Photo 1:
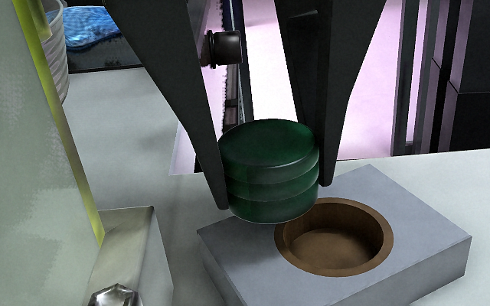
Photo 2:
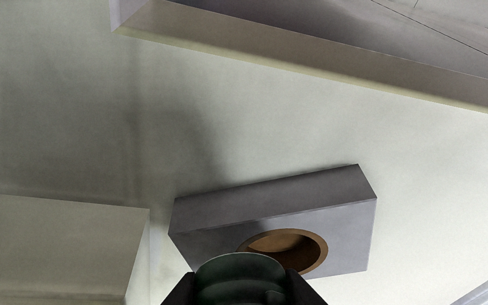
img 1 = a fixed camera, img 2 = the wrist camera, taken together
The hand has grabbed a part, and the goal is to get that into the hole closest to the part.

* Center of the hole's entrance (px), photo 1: (332, 233)
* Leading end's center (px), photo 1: (270, 194)
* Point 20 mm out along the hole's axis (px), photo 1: (332, 188)
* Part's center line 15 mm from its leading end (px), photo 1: (267, 159)
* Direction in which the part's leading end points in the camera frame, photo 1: [0.09, 0.85, 0.52]
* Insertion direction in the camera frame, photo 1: [0.09, 0.85, 0.52]
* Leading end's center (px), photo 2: (239, 276)
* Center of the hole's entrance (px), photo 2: (280, 256)
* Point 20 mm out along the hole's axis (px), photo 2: (288, 303)
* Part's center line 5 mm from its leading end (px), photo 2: (240, 290)
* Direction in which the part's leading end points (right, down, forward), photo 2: [-0.05, -0.62, 0.78]
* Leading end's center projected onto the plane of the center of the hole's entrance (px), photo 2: (238, 243)
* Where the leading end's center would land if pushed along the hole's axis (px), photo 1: (273, 224)

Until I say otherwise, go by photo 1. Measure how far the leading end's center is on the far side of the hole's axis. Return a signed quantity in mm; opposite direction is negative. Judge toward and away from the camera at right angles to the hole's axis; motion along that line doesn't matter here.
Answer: 5.6

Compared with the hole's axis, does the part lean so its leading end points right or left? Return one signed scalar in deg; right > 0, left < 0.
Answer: 0

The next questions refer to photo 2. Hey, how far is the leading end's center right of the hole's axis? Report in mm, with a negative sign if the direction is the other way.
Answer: -17.7

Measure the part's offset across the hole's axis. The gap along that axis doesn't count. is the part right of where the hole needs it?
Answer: no
